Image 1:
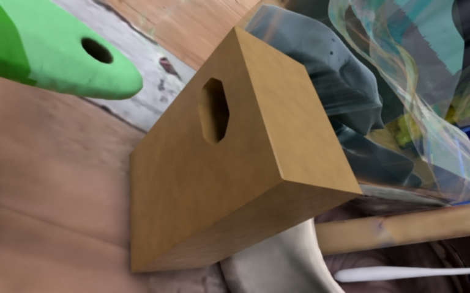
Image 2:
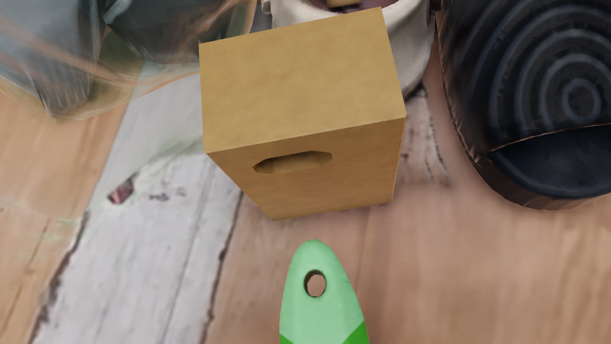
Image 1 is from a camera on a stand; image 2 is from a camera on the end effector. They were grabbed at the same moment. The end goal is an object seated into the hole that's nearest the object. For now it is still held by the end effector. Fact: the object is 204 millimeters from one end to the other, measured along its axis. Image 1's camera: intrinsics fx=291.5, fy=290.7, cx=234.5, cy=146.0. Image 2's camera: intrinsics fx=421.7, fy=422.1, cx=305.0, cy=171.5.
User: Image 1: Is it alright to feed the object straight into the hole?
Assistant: Not yet. Swing the object's tail end 6.0° down in the image and 6.3° farther from the camera, pivoting on its leading end. Move the object 5 mm farther from the camera. Then push it straight in.
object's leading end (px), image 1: [139, 86]
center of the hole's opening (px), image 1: [212, 110]
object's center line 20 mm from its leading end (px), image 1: [71, 55]
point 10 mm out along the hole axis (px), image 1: [190, 102]
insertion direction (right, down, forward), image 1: [0.76, 0.19, 0.62]
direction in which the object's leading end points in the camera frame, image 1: [0.66, 0.26, 0.71]
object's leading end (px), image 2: [311, 240]
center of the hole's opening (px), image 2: [292, 163]
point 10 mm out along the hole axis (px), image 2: [295, 188]
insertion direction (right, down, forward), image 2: [-0.13, -0.93, 0.35]
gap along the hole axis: 31 mm
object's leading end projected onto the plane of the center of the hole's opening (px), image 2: [300, 158]
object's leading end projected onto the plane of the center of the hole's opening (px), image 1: [218, 112]

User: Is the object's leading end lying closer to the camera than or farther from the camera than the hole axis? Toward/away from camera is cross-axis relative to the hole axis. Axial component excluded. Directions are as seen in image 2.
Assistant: closer

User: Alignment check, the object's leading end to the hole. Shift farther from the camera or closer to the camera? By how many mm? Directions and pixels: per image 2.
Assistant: 3 mm farther
